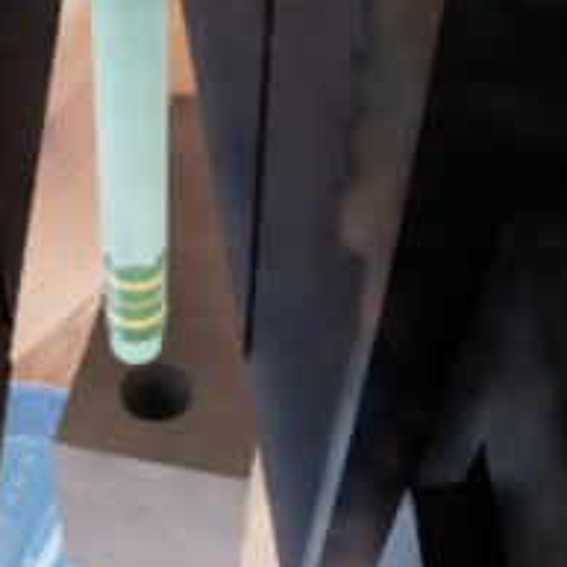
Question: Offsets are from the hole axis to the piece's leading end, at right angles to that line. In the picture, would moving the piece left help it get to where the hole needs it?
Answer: No
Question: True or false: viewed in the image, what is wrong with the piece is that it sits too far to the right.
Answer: False
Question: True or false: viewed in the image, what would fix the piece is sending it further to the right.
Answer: True
